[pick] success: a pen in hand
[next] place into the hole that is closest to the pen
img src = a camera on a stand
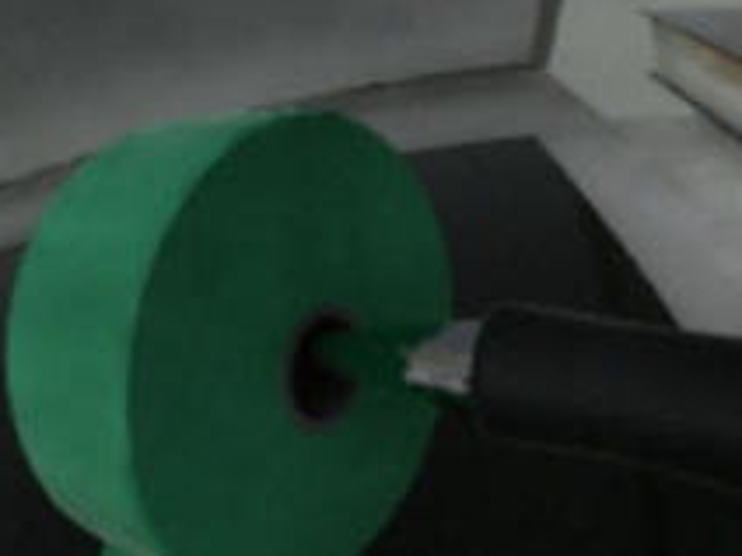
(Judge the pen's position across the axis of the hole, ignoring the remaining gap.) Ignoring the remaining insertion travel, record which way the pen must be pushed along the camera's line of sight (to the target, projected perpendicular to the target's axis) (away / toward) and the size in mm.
Away, 4.7 mm
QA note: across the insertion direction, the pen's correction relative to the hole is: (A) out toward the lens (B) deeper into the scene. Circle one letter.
B
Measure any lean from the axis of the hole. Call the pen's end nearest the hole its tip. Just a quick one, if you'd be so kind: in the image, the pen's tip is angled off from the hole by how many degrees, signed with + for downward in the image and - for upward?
+6.3°
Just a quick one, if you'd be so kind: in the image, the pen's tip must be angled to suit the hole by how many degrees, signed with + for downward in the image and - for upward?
-6.3°
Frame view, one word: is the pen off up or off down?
up
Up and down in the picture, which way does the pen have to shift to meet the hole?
Down
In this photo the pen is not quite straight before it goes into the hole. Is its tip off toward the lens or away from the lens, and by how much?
Toward the lens, 3.6°
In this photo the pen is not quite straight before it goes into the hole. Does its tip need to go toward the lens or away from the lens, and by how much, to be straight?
Away from the lens, 3.6°
